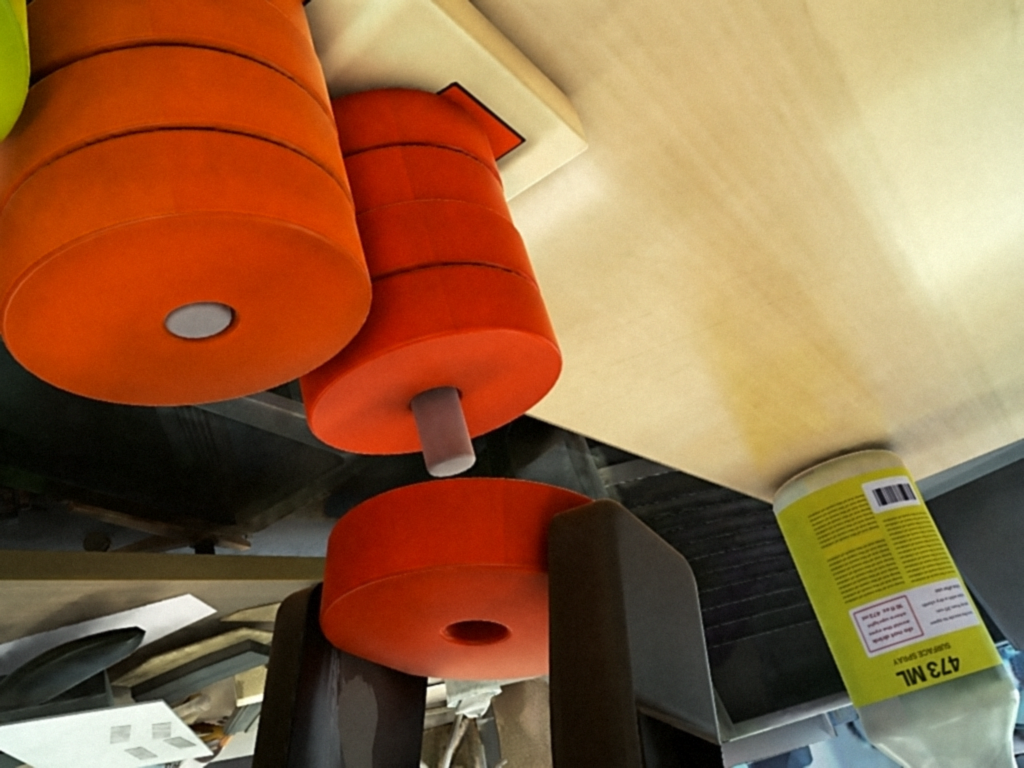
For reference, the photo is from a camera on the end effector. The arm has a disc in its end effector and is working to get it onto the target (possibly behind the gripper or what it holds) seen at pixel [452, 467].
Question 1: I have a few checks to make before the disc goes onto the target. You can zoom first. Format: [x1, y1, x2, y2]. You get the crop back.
[240, 230, 730, 720]
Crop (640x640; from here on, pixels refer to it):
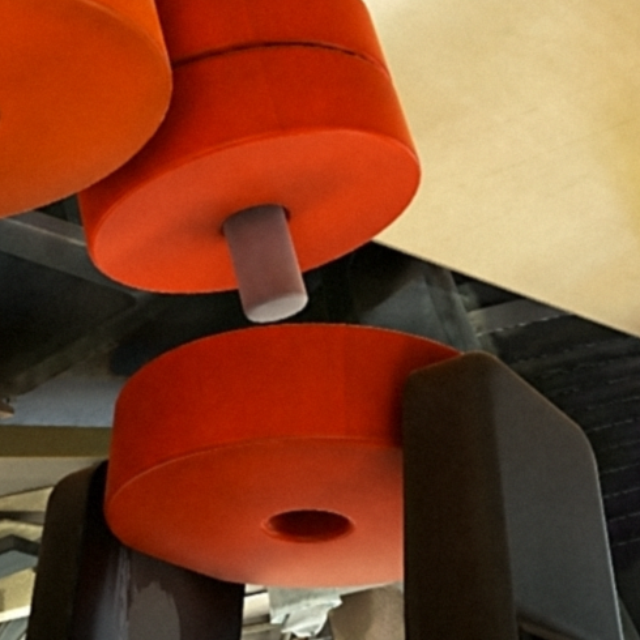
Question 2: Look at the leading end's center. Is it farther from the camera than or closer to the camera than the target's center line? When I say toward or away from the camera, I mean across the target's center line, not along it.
Closer
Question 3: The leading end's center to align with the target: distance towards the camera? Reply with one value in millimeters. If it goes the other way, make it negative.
-8.6
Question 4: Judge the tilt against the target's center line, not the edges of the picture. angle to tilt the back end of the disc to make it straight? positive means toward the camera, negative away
-11°
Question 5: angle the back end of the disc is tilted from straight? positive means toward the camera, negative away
+11°
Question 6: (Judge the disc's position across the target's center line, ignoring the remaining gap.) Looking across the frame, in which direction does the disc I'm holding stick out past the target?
To the right.
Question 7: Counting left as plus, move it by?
0.9 mm
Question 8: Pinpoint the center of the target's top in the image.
[276, 310]
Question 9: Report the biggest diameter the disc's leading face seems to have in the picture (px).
396 px
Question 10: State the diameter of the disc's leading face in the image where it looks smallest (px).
173 px
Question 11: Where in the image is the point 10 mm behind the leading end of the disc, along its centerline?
[314, 522]
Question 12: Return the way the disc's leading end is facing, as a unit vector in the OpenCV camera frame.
[-0.01, -0.82, 0.58]
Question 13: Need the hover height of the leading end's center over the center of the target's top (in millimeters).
14.6 mm
